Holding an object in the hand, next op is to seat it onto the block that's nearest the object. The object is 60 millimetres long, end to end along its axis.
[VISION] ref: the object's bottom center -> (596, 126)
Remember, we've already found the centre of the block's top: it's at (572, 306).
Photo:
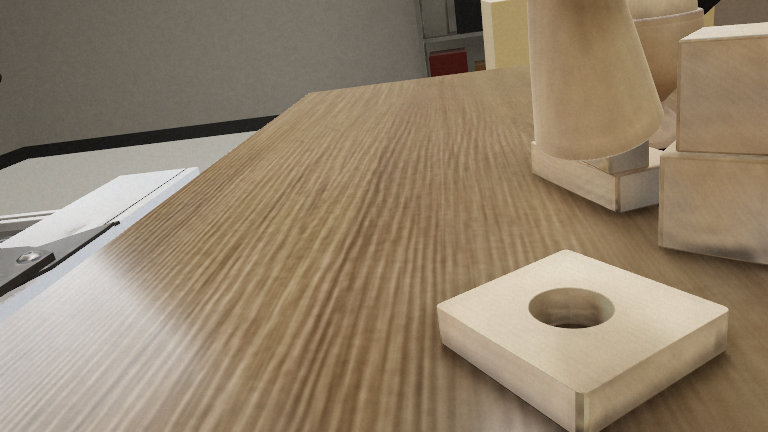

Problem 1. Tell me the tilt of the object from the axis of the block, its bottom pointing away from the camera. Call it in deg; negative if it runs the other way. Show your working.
If it were straight, the object would be seen about 77° from end-on
It's seen about 60° from end-on
Its top leans 77 - 60 = 17° nearer to the camera, so its bottom points further from the camera
So: +17
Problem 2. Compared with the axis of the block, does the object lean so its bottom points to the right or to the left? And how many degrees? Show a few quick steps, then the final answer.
Bottom at (596, 126)
20 mm back along its center line: (579, 32)
If it were straight, that would be at (595, 22)
The difference has a component of 16.8 px to the left
At about 5.77 px/mm, that's 16.8 / 5.77 = 2.9 mm
Its top leans asin(2.9 / 20) = 8° that way, so its bottom points to the right
So: 8° right
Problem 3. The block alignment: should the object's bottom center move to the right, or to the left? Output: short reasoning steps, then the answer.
Bottom at (596, 126), block at (572, 306)
Gap along the axis ≈ 39.7 mm
Pushed straight on, it lands at (599, 302)
Its miss has a component of 27.4 px to the right
Scale that way ≈ 4.76 px/mm
Offset = 27.4 / 4.76 = 5.8 mm
So: Left
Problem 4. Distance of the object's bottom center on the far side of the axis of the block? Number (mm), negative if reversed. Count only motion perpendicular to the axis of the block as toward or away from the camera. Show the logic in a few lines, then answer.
Bottom at (596, 126), block at (572, 306)
Gap along the axis ≈ 39.7 mm
Pushed straight on, it lands at (599, 302)
Its miss has a component of 5.3 px further from the camera
Scale that way ≈ 2.24 px/mm
Offset = 5.3 / 2.24 = 2.4 mm
So: +2.4
